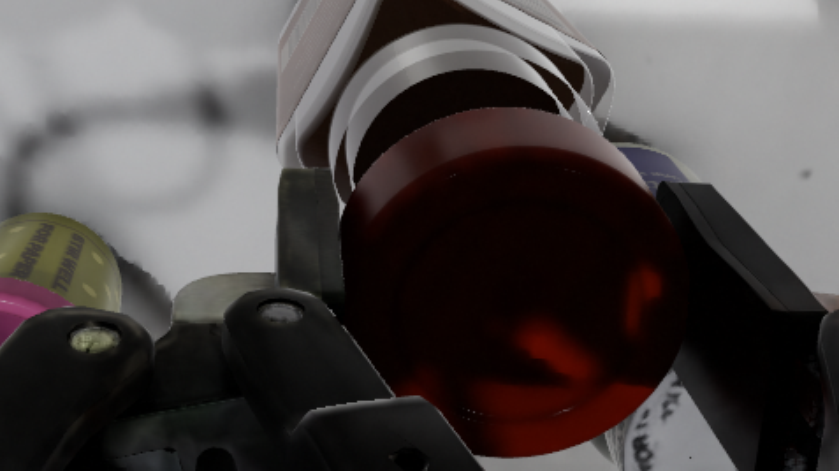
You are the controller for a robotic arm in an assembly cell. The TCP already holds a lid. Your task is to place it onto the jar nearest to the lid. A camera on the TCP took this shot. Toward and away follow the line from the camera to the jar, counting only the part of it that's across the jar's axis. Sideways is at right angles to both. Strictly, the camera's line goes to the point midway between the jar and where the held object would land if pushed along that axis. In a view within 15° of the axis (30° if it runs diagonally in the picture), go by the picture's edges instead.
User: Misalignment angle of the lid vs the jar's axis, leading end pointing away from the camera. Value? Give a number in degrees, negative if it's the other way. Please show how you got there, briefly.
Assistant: Leading end at (495, 257)
10 mm back along its center line: (510, 296)
If it were straight, that would be at (509, 291)
The difference has a component of 5.9 px away from the camera
At about 7.3 px/mm, that's 5.9 / 7.3 = 0.8 mm
Its tail end leans asin(0.8 / 10) = 5° that way, so its leading end points towards the camera
Final answer: -5
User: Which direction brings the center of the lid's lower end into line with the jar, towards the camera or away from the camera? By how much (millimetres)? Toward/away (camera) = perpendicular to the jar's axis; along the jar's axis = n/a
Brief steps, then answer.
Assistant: Leading end at (495, 257), jar at (471, 184)
Gap along the axis ≈ 4.7 mm
Pushed straight on, it lands at (490, 243)
Its miss has a component of 62.0 px away from the camera
Scale that way ≈ 6.79 px/mm
Offset = 62.0 / 6.79 = 9.1 mm
Final answer: Towards, 9.1 mm
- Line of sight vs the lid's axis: 31°
